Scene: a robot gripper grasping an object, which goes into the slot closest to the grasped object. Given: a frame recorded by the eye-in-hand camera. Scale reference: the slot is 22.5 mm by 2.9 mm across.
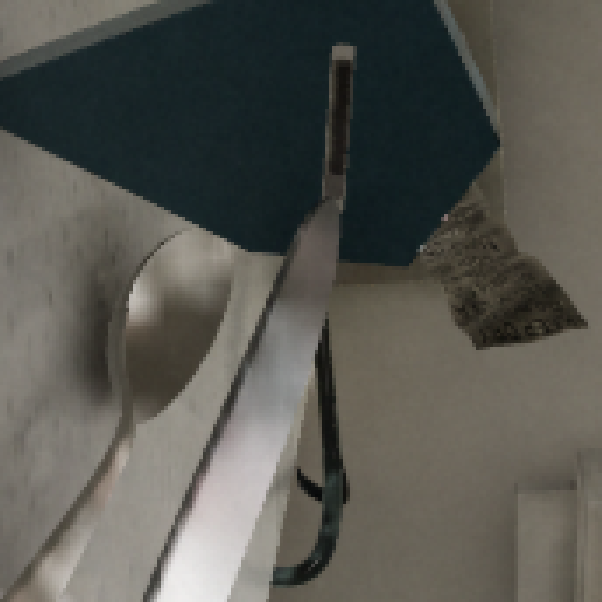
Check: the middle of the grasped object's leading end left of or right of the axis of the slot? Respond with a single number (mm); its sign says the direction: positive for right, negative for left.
+2.3
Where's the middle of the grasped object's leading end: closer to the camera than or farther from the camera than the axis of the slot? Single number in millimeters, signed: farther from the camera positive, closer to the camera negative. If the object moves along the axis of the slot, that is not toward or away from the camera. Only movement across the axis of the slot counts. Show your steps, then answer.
Leading end at (337, 216), slot at (338, 130)
Gap along the axis ≈ 29.6 mm
Pushed straight in, it lands at (349, 148)
Its miss has a component of 16.0 px farther from the camera
Scale that way ≈ 6.25 px/mm
Offset = 16.0 / 6.25 = 2.6 mm
Answer: +2.6
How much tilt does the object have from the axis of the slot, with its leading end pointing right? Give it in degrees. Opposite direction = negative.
+6
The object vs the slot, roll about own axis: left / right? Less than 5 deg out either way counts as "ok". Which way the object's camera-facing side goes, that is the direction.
ok
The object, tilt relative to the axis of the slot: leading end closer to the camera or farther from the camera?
Closer
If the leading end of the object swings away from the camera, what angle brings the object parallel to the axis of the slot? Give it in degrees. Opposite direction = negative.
+22
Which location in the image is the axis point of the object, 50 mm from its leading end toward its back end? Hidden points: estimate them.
(221, 520)
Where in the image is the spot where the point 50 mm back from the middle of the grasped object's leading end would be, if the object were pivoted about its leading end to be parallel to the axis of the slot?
(302, 397)
